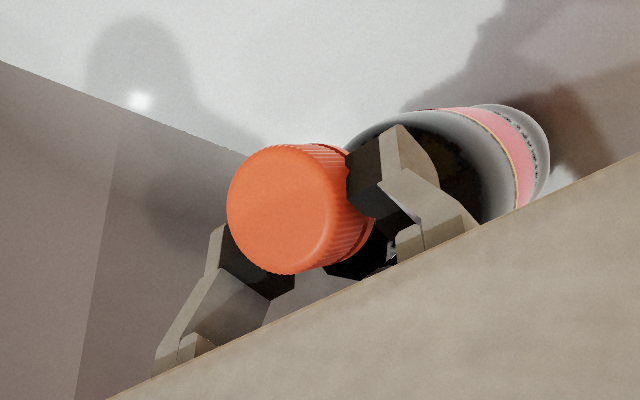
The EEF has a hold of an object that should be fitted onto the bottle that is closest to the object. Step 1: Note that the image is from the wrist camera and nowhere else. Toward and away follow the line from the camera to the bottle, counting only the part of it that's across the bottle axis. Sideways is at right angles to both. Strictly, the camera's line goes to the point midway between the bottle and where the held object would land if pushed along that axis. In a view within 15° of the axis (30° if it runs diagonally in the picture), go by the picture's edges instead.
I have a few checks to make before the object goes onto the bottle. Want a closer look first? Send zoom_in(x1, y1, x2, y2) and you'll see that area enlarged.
zoom_in(220, 110, 510, 400)
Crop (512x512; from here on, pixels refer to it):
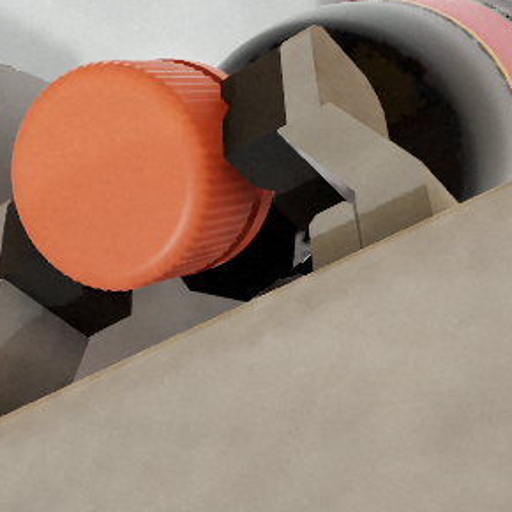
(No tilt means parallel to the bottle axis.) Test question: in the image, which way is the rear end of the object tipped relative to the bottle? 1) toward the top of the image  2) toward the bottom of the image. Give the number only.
1
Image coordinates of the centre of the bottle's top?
(223, 223)
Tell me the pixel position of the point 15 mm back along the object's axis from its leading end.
(125, 173)
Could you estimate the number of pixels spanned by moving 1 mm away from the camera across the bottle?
5.9
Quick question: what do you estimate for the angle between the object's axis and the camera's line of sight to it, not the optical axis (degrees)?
28
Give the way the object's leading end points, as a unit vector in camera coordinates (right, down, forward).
[0.46, -0.06, 0.89]
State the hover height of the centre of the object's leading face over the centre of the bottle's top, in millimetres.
11.5
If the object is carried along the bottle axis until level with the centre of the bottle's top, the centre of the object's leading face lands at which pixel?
(210, 154)
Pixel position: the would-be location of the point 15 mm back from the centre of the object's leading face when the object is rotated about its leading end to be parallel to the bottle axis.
(129, 185)
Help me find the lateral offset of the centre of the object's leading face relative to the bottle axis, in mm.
10.8
